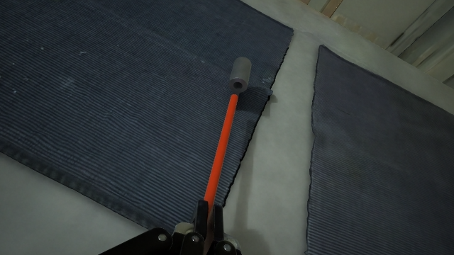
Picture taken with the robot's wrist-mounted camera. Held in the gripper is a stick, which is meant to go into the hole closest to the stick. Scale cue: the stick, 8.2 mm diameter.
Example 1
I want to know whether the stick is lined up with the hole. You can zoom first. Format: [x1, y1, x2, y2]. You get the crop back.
[180, 40, 280, 140]
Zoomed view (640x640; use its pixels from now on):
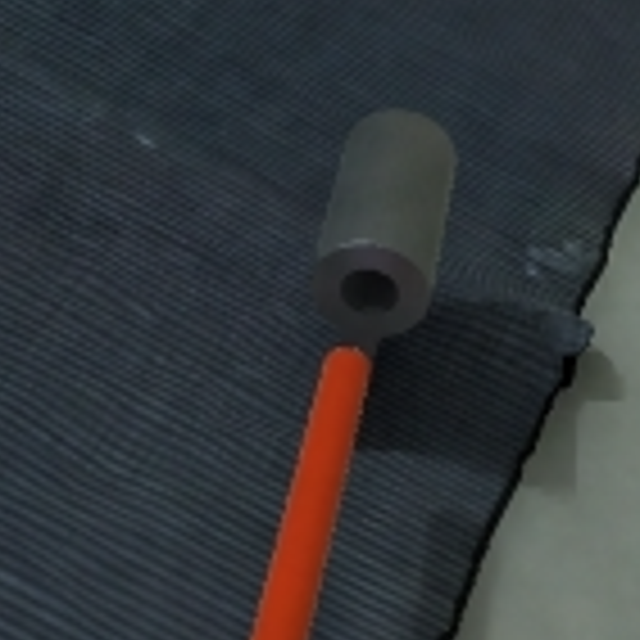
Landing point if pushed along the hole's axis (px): [360, 312]
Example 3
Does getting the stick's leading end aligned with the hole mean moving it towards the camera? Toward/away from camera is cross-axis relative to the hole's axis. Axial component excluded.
Yes
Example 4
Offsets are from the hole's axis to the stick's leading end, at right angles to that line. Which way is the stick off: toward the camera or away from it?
Away from the camera, 5.0 mm.
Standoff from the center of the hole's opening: 13.8 mm
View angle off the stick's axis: 42°
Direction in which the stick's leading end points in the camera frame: [0.18, -0.74, 0.65]
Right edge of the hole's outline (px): [398, 298]
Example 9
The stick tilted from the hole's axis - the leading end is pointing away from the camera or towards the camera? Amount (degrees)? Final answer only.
1° away
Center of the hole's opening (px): [369, 292]
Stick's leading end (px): [348, 364]
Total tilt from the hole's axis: 2°
